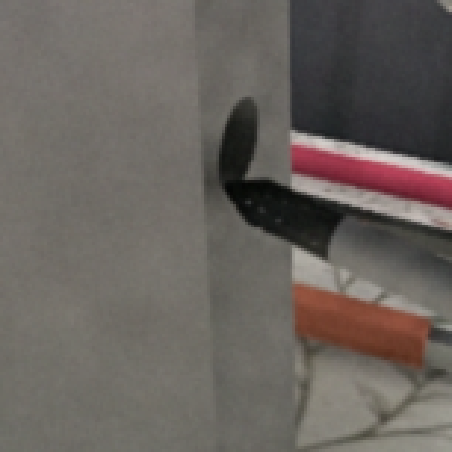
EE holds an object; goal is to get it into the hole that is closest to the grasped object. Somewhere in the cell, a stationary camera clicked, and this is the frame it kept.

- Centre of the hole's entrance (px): [238, 144]
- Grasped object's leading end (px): [225, 186]
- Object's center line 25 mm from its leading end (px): [430, 281]
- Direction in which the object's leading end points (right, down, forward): [-0.78, -0.26, 0.57]

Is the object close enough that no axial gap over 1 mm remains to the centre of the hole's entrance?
Yes
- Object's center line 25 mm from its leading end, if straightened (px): [445, 246]
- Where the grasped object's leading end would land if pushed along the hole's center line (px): [224, 185]

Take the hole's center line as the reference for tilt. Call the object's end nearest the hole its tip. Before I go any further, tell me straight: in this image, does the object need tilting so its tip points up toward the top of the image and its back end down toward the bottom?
No

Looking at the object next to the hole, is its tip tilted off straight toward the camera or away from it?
Its tip is tilted off away from the camera.

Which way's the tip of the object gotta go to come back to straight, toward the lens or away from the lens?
Toward

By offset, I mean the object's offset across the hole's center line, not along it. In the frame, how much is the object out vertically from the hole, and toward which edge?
4.8 mm, toward the bottom edge

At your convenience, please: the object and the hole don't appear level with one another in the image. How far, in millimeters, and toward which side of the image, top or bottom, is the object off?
Toward the bottom, 4.8 mm
